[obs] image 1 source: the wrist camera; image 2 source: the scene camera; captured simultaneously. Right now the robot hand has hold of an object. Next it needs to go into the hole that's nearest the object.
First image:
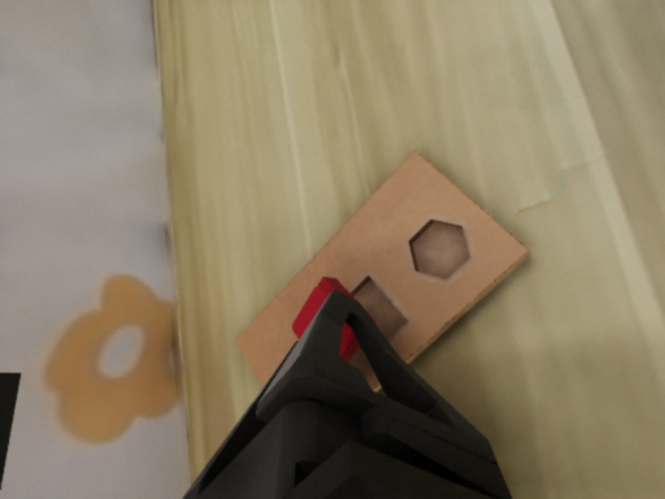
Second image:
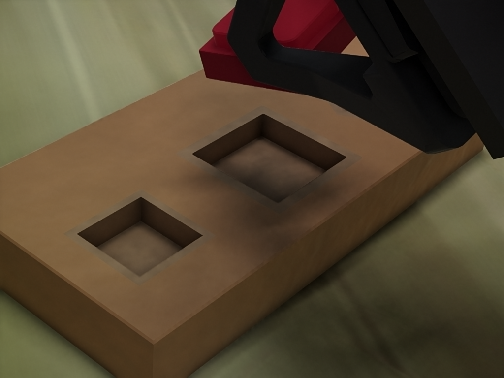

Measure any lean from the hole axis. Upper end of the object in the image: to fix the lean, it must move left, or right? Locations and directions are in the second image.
right

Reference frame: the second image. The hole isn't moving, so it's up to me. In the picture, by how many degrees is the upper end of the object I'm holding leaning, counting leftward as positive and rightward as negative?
16°

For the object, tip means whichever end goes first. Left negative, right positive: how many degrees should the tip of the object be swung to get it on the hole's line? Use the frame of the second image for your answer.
-16°

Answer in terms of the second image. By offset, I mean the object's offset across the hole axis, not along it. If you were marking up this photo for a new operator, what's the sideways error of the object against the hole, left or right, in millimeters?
Right, 1 mm

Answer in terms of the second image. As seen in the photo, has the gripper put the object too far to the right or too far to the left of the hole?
It has put it too far to the right.

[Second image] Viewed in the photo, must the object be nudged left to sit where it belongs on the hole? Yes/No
Yes

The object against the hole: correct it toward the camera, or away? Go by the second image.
away

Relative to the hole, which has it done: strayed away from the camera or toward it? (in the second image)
toward

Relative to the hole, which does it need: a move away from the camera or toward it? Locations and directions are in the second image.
away

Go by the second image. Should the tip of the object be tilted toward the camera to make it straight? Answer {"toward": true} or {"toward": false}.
{"toward": true}

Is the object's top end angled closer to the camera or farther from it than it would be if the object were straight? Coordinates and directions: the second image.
It's angled closer to the camera.

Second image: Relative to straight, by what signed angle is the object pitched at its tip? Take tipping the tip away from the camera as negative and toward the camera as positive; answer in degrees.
-3°

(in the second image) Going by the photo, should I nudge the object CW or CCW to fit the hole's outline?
Nudge it 8° CW.

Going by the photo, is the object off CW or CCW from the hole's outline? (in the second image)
It's off 8° CCW.
